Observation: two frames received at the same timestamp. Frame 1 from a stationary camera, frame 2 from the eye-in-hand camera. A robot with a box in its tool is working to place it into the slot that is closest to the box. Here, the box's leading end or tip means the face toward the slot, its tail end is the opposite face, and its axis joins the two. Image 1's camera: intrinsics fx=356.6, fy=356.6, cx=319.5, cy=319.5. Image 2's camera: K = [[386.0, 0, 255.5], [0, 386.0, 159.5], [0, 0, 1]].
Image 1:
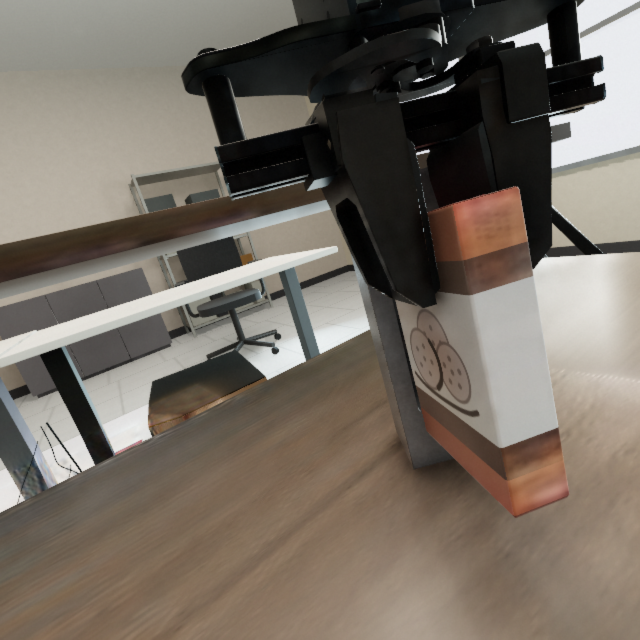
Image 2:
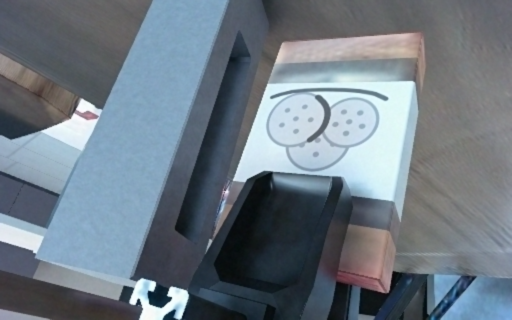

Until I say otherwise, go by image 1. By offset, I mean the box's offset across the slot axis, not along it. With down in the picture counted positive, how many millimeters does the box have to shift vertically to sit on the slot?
0.9 mm
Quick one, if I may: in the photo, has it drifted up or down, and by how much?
Up, 0.9 mm
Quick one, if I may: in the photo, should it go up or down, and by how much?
Down, 0.9 mm
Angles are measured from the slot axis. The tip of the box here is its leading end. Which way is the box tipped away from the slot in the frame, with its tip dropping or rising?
dropping
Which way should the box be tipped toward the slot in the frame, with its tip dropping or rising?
rising
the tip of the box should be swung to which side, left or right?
right
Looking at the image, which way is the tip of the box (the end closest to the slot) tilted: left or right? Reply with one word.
left
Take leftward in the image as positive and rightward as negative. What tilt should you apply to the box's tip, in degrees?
-7°
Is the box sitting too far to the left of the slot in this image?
Yes
